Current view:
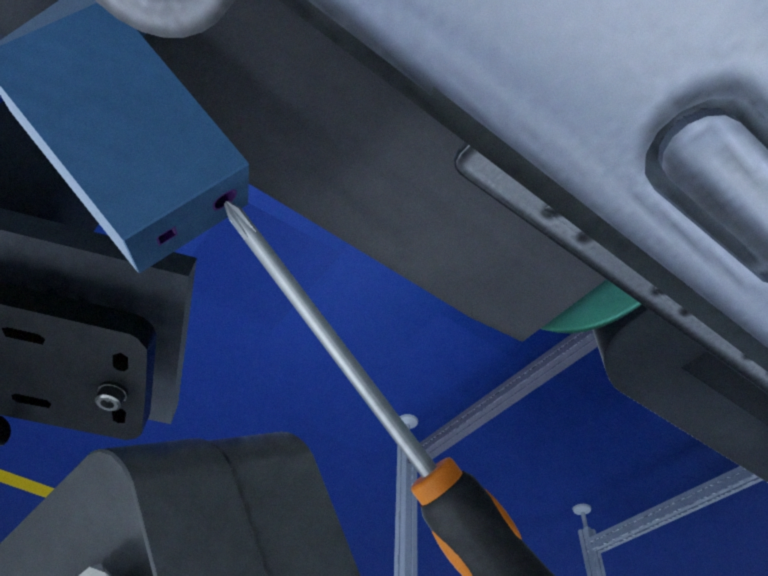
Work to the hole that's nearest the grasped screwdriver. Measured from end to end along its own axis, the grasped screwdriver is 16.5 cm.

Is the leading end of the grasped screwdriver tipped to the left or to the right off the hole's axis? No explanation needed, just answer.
right

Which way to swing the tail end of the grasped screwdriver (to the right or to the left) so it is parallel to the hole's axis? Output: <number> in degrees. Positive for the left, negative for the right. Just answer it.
-2

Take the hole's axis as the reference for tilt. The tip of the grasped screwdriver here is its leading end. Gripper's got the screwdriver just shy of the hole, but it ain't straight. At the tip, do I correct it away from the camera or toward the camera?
Toward
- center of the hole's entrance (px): (224, 200)
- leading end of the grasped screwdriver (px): (226, 202)
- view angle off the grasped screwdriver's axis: 67°
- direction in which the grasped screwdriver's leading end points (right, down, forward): [-0.61, -0.78, 0.15]
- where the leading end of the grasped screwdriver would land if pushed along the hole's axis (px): (224, 199)
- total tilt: 3°
